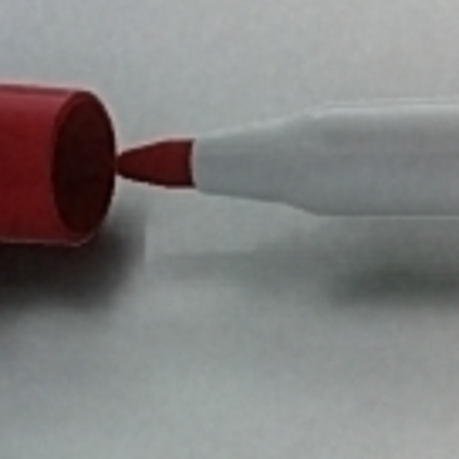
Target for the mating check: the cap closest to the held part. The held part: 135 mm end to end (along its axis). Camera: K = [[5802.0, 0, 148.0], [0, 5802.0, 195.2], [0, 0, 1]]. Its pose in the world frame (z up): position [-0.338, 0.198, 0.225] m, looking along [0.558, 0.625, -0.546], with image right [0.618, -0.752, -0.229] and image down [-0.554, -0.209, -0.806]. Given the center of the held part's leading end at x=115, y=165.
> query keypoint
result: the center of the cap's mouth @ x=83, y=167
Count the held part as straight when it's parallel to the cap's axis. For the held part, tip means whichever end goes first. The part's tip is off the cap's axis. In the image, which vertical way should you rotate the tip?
Up
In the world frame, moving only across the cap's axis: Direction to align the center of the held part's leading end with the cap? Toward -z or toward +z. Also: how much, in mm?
-z, 0.4 mm
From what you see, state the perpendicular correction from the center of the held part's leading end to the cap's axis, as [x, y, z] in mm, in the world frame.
[0.0, 0.0, -0.4]
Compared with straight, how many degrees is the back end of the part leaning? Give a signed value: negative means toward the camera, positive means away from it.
+3.2°
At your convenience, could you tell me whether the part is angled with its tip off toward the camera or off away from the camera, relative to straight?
Toward
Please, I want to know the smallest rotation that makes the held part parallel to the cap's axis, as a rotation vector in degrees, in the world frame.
[2, 0, -5]
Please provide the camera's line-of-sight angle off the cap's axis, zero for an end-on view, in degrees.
62.6°
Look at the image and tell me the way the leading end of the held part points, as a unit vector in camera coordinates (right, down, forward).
[-0.92, 0.02, 0.40]
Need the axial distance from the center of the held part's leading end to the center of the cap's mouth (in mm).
2.6 mm
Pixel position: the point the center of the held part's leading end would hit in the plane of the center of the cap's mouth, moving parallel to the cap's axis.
x=81, y=162
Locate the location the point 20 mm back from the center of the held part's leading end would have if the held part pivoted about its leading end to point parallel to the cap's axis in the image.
x=376, y=181
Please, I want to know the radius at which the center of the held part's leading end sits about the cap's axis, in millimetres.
0.4 mm
